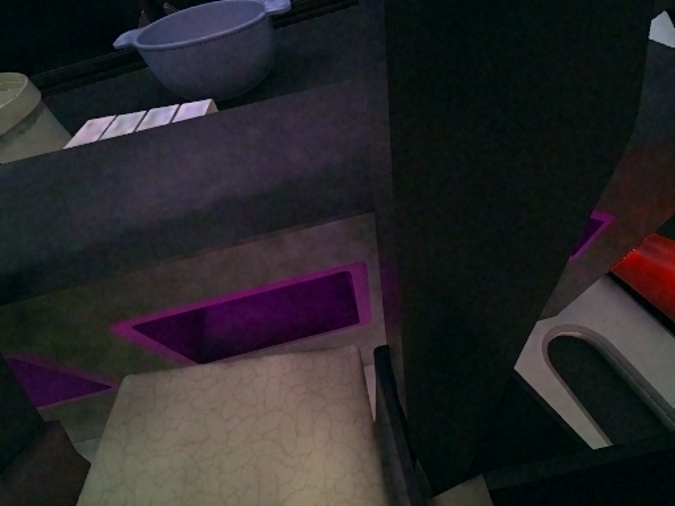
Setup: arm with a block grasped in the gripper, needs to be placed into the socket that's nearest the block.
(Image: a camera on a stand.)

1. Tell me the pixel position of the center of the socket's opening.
(263, 324)

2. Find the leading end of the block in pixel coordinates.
(258, 380)

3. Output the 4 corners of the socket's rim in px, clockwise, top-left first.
(128, 326), (350, 269), (360, 323), (200, 364)

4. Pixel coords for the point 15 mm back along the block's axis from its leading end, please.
(253, 478)

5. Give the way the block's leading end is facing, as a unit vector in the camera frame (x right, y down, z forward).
[-0.13, -0.72, 0.68]

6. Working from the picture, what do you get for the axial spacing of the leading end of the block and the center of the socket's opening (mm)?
12 mm

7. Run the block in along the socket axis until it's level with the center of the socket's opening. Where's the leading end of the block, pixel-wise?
(256, 324)

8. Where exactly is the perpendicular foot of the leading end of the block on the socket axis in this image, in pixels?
(267, 379)

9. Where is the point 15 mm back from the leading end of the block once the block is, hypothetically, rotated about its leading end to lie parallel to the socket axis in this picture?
(263, 477)

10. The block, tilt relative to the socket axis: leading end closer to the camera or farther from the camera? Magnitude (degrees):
Farther, 4 deg

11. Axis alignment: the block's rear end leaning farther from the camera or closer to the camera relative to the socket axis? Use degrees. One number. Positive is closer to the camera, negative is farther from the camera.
4

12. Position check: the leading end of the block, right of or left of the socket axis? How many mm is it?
Left, 2 mm

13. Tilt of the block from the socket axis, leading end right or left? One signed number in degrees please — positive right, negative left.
6

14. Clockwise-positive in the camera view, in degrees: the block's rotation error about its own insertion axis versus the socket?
7°

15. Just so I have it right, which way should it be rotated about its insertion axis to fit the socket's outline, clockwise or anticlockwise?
Anticlockwise

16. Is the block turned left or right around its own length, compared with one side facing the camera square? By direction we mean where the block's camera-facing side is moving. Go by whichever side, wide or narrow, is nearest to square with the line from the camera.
Left
